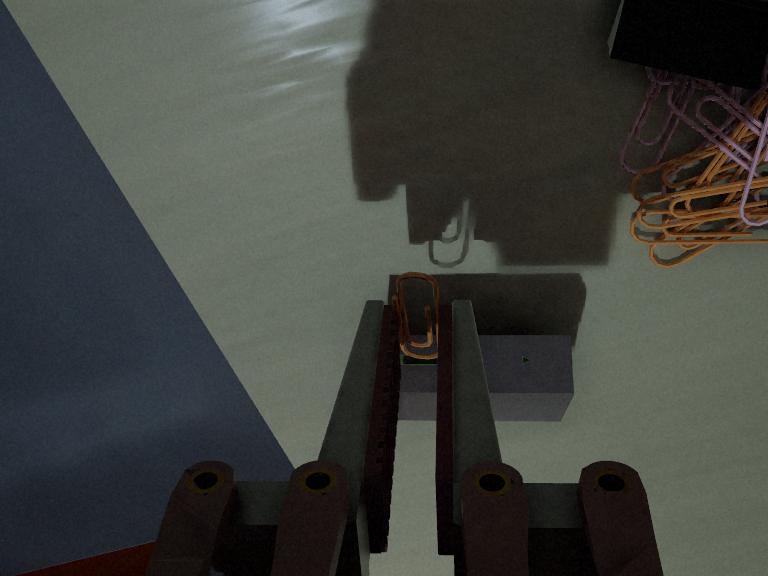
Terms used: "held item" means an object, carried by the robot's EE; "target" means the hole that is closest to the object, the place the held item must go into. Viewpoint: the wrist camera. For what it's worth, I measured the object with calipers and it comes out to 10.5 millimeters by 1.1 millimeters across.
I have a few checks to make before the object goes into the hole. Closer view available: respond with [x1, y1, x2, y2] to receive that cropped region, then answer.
[360, 290, 460, 390]
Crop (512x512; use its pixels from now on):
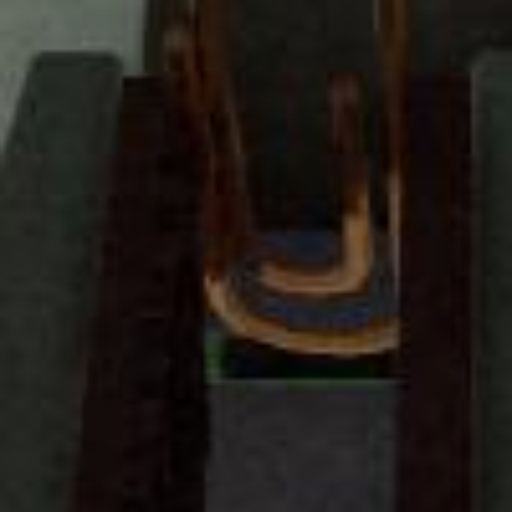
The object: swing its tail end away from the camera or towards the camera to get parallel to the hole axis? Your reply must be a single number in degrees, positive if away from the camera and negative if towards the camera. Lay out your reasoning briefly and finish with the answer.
Leading end at x=320, y=344
30 mm back along its center line: x=289, y=93
If it were straight, that would be at x=294, y=141
The difference has a component of 49.2 px away from the camera
At about 21.88 px/mm, that's 49.2 / 21.88 = 2.2 mm
Its tail end leans asin(2.2 / 30) = 4° that way, so its leading end points towards the camera
So: -4
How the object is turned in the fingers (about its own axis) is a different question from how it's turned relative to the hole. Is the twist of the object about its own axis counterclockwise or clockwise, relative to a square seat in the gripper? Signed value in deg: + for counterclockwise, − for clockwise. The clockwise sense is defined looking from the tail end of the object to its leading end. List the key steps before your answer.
Across its leading end, its midline runs from x=247, y=337 to x=393, y=351
Square in the fingers, that would run from x=246, y=345 to x=393, y=343
So it's rolled about 7° clockwise
So: -7
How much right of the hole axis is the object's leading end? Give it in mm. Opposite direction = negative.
-0.5
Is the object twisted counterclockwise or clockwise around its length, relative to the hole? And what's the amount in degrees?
Clockwise, 6°
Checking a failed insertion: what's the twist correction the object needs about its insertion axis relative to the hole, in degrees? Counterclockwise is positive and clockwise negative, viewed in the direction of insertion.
6°
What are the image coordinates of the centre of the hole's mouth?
x=331, y=357
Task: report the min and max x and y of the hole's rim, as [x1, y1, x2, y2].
[215, 335, 448, 380]
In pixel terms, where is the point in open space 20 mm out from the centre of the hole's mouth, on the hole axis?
x=316, y=233
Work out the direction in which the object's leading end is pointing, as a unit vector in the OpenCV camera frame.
[0.08, 0.43, 0.90]
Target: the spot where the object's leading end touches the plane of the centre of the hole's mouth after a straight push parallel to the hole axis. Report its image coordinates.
x=324, y=374
